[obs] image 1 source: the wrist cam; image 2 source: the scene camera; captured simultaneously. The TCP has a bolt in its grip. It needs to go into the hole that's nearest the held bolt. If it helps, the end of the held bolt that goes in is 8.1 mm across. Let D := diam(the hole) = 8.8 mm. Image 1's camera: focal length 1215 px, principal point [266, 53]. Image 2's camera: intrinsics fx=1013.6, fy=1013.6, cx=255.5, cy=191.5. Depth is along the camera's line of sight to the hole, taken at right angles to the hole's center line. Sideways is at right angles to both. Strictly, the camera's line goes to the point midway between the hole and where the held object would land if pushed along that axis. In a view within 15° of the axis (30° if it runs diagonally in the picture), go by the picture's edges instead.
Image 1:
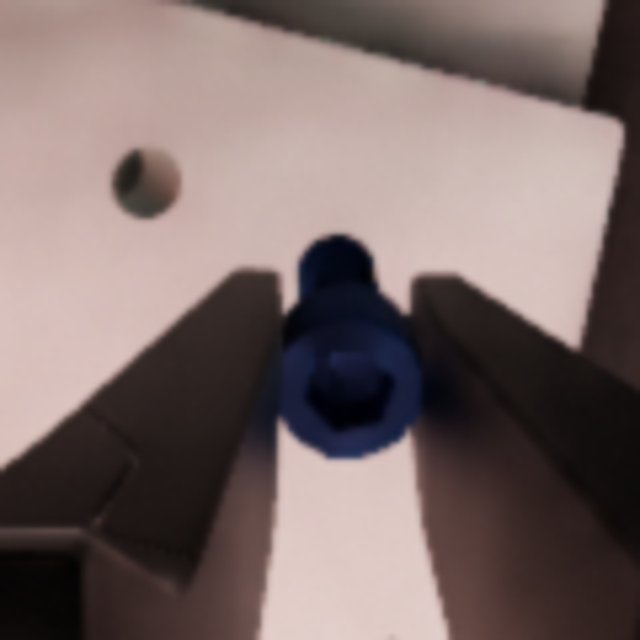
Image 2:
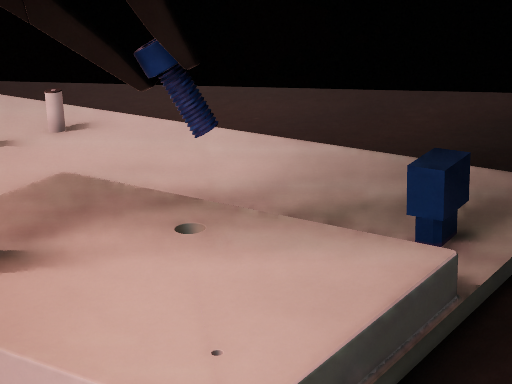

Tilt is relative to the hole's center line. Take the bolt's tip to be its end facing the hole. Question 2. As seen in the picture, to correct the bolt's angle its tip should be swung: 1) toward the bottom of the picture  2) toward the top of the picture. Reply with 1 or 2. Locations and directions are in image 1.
1
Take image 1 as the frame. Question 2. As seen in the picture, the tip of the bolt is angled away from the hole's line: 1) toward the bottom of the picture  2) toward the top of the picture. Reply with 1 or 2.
2
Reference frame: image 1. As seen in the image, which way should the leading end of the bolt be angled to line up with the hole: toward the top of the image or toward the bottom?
bottom
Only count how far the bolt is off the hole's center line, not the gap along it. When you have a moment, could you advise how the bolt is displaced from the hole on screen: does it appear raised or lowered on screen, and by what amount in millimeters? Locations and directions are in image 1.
Lowered, 0.6 mm
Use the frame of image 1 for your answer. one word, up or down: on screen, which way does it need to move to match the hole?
up
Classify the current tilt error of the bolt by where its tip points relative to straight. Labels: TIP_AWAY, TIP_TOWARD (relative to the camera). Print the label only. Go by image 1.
TIP_AWAY
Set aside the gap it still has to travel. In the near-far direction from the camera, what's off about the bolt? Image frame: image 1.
It's too far from the camera.
